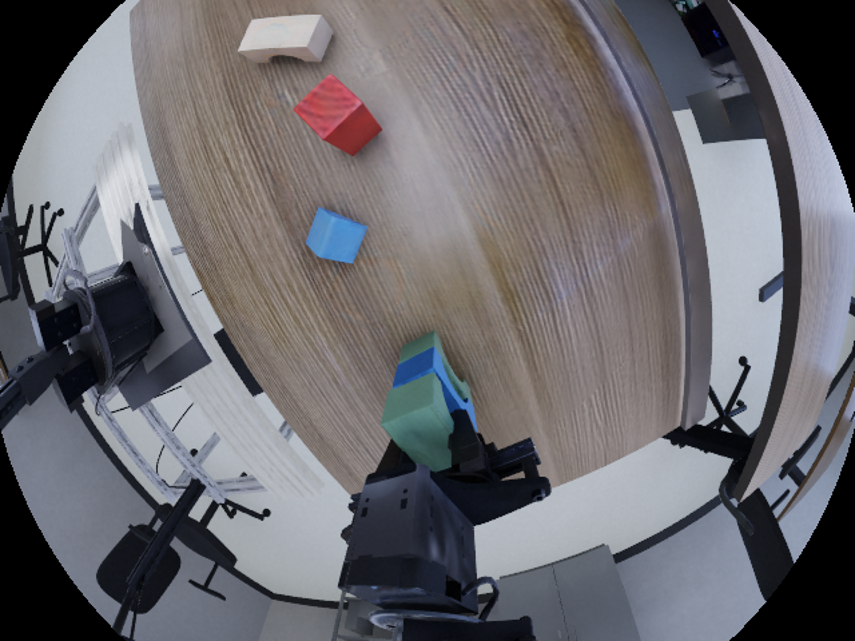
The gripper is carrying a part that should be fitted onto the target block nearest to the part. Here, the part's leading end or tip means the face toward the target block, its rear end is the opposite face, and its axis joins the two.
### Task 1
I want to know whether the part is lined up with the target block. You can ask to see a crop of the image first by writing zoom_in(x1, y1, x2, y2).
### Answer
zoom_in(340, 330, 510, 500)
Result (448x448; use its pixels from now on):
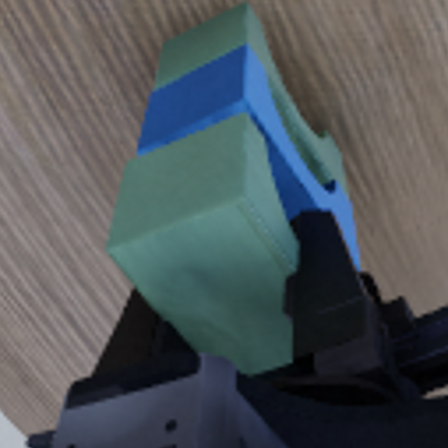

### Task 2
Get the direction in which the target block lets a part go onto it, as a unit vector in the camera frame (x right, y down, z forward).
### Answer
[0.03, -0.36, 0.93]

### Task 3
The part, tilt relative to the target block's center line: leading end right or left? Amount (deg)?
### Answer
0.0°

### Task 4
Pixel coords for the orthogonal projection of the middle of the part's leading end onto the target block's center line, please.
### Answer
(253, 240)

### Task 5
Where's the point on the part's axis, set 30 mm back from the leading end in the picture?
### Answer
(248, 327)

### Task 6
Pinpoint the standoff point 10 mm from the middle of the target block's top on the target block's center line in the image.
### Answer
(253, 244)

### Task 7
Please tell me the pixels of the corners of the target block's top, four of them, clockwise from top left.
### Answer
(132, 152), (245, 97), (363, 272), (260, 314)

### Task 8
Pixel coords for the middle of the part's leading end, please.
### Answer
(250, 233)

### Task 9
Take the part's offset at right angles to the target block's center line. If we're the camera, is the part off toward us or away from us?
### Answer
toward us

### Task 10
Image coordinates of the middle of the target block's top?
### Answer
(253, 217)

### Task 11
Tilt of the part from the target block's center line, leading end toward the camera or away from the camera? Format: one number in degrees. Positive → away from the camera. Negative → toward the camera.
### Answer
-0.9

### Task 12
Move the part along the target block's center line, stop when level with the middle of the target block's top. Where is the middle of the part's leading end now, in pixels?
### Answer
(251, 210)

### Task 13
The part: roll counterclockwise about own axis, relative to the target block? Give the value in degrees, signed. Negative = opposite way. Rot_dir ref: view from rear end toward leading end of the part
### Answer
-2.0

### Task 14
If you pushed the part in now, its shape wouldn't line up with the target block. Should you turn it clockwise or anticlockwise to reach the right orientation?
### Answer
Turn it anticlockwise.
